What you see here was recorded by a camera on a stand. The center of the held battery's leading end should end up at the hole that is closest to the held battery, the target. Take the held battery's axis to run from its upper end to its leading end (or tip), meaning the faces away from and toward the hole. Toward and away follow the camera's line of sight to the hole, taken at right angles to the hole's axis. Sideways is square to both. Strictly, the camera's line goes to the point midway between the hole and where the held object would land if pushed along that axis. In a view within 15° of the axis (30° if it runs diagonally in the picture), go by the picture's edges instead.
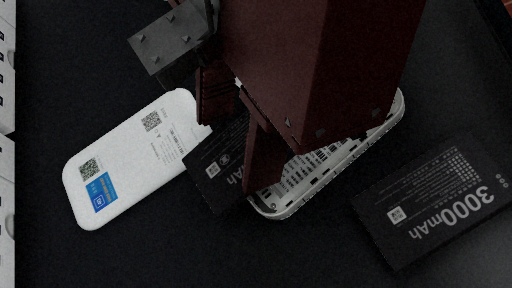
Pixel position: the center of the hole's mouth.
[306, 127]

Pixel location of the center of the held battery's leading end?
[250, 149]

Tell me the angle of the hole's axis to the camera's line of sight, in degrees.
32.6

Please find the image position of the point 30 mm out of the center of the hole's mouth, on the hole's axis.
[290, 102]

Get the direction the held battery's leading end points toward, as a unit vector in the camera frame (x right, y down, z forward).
[0.46, 0.36, 0.81]

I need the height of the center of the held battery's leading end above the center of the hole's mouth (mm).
6

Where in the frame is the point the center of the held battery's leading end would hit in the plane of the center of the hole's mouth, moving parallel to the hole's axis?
[253, 153]

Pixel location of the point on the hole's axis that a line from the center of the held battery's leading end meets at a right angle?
[303, 123]

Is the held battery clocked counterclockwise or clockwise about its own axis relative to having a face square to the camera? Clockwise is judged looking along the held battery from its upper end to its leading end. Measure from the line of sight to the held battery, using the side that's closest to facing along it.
Clockwise

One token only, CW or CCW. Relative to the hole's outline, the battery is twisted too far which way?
CW

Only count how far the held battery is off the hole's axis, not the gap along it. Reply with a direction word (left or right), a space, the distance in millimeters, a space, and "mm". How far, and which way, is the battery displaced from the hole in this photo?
left 34 mm

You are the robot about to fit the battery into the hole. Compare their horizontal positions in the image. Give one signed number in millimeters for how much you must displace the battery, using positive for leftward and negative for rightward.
-34 mm

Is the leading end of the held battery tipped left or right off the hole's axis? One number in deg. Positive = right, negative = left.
7.4

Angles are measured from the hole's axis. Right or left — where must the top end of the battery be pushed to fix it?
It must be pushed to the right.
